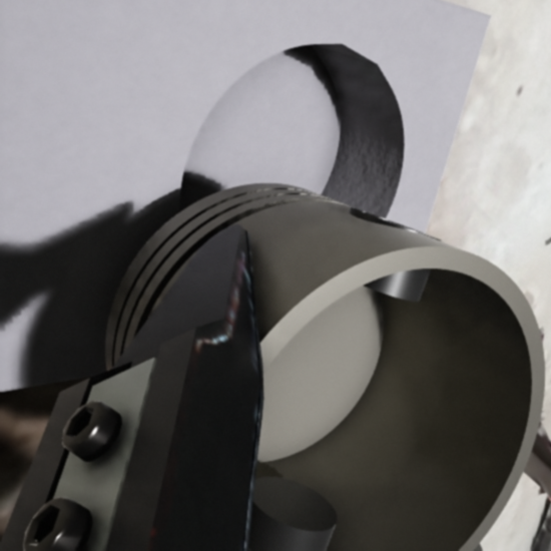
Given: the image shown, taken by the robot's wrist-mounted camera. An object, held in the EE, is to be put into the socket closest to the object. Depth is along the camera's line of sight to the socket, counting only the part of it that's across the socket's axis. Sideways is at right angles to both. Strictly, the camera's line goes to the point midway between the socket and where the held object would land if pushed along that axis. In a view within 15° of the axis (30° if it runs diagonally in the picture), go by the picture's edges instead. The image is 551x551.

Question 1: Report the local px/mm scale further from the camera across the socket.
3.2
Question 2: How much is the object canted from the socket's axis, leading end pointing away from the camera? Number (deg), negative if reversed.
12.5
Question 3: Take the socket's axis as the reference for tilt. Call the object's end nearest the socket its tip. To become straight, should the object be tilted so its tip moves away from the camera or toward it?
It should be tilted so its tip moves toward the camera.
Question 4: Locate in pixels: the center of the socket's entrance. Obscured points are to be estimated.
(304, 183)
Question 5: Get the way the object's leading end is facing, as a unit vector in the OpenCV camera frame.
[-0.50, -0.24, 0.83]
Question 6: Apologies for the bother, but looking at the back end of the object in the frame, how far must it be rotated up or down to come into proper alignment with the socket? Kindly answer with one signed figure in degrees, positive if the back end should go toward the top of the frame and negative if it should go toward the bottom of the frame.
-2.7°
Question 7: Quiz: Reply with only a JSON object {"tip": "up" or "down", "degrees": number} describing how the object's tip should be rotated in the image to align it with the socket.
{"tip": "up", "degrees": 2.7}
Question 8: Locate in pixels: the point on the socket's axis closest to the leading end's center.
(354, 211)
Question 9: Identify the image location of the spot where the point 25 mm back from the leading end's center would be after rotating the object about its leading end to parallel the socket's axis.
(327, 392)
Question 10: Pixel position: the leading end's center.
(254, 326)
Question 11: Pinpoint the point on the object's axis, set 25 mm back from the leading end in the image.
(312, 376)
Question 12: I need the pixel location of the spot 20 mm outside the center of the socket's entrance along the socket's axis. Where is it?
(359, 214)
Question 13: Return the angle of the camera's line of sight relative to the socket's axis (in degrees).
42.3 deg
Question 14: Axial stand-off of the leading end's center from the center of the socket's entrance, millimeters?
18.3 mm
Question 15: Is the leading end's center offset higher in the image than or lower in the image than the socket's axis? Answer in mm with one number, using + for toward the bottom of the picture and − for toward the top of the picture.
32.2
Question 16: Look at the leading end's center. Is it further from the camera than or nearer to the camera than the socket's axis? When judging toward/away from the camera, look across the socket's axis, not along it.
nearer
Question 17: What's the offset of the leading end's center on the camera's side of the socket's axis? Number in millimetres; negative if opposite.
4.5
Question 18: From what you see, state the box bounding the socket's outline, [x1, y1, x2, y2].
[179, 43, 403, 307]
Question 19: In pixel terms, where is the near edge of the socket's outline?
(212, 102)
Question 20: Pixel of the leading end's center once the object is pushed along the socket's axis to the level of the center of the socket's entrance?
(211, 287)
